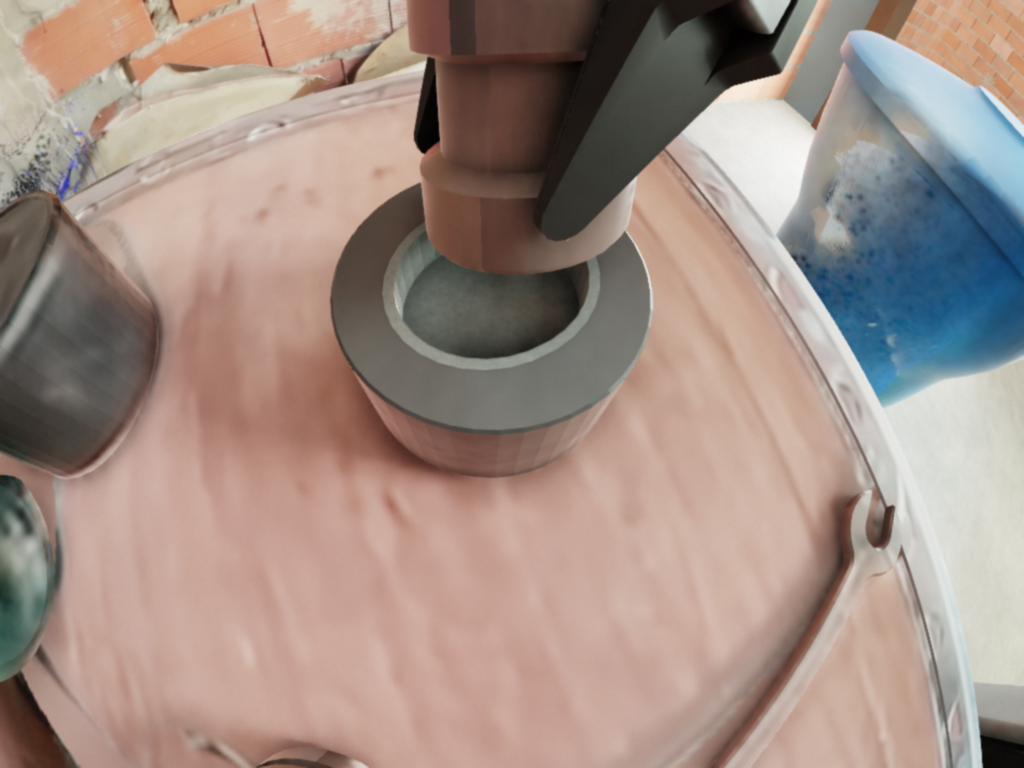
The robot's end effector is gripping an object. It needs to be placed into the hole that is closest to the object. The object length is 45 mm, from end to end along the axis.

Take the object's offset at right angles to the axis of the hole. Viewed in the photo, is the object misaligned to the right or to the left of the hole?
Right
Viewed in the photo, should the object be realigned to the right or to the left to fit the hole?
Left
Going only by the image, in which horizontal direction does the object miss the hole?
Rightward
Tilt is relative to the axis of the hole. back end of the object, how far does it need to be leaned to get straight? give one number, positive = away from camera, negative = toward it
-15°
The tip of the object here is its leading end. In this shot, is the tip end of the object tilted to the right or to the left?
It's tilted to the right.
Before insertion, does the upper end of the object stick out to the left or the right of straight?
left
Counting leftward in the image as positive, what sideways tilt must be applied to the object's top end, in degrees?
-8°
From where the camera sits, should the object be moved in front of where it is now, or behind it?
in front
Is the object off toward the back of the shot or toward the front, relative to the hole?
Toward the back
